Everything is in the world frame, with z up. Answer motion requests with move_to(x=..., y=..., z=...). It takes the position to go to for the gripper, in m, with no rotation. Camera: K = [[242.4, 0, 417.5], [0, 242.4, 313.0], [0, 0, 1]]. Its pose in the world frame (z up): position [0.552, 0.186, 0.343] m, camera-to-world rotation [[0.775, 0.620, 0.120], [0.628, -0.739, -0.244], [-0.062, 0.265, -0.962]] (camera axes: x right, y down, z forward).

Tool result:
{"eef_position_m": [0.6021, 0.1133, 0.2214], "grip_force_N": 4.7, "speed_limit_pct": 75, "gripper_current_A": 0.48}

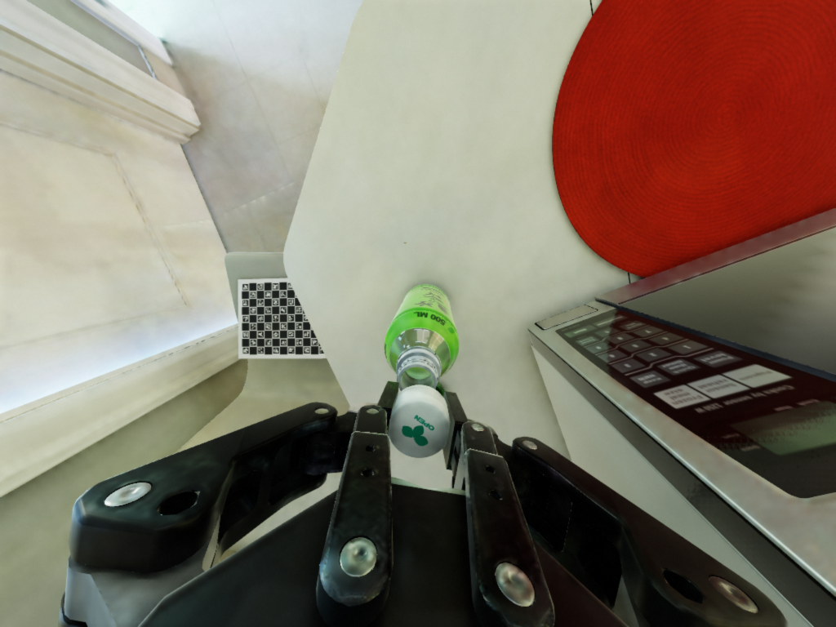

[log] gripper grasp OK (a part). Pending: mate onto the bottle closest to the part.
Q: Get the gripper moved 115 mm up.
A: move_to(x=0.6021, y=0.1133, z=0.3364)

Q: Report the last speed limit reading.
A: 75%
